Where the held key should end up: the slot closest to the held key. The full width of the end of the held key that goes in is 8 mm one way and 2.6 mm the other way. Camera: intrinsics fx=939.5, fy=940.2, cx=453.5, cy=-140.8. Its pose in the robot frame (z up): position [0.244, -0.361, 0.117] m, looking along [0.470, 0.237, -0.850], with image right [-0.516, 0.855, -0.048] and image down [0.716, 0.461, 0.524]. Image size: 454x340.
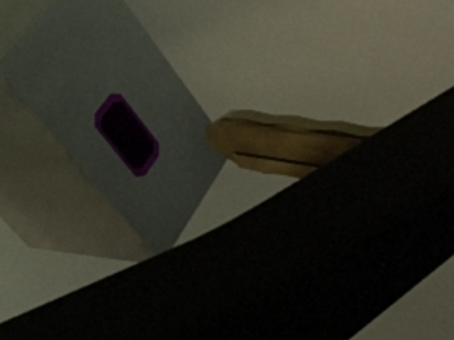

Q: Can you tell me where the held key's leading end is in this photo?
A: [212, 135]
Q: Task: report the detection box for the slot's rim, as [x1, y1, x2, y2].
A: [101, 101, 153, 168]
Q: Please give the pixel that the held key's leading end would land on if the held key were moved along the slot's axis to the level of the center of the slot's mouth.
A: [129, 131]
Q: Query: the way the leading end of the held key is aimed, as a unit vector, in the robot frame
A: [0.72, -0.59, -0.38]
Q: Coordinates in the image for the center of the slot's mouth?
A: [128, 135]
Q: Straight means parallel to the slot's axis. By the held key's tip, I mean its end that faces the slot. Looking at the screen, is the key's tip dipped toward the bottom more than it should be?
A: No
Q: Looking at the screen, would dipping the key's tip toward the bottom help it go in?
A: Yes
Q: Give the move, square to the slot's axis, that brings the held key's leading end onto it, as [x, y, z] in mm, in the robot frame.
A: [0.2, 0.1, 0.4]
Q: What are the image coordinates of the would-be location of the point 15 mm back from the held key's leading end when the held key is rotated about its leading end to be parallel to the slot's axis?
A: [310, 139]
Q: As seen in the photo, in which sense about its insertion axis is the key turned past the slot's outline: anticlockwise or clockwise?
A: clockwise
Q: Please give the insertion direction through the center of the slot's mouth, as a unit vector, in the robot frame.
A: [0.75, -0.58, -0.31]
